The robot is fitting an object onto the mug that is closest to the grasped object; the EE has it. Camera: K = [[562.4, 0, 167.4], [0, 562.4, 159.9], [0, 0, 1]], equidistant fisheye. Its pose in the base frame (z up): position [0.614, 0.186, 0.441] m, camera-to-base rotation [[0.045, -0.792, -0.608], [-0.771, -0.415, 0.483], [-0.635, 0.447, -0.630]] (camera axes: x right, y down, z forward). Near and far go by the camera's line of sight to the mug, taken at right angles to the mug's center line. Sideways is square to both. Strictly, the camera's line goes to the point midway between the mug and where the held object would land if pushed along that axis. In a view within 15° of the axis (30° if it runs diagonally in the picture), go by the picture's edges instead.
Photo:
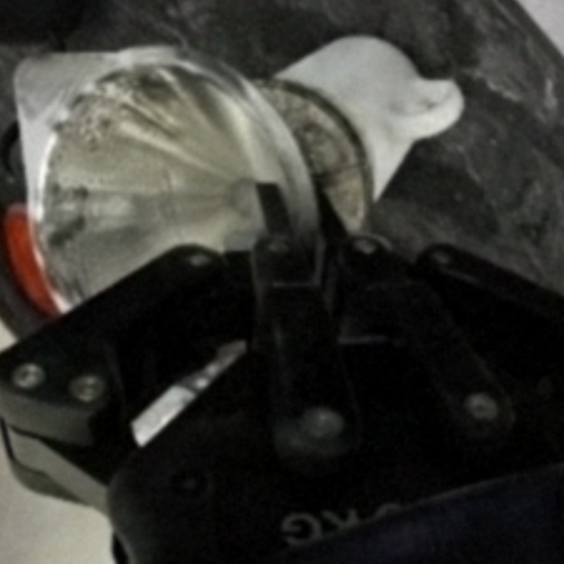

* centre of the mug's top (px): (300, 160)
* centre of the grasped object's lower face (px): (259, 194)
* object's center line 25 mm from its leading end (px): (234, 201)
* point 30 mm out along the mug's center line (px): (267, 191)
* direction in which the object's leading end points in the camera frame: [0.55, -0.05, 0.83]
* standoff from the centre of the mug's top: 34.3 mm
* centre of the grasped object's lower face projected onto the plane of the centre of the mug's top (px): (297, 159)

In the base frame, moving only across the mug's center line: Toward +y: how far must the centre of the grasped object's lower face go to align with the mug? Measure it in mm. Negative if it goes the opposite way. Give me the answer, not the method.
-1.4

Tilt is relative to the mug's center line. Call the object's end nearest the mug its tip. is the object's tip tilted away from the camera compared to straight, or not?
yes

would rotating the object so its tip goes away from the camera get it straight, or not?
no

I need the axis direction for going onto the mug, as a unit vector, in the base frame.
[0.00, 0.00, -1.00]

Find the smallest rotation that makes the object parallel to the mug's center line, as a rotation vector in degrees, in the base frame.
[0, -26, 0]

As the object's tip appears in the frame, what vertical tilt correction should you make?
Tip tilted up

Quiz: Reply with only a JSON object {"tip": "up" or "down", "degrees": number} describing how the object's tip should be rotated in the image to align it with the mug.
{"tip": "up", "degrees": 11}
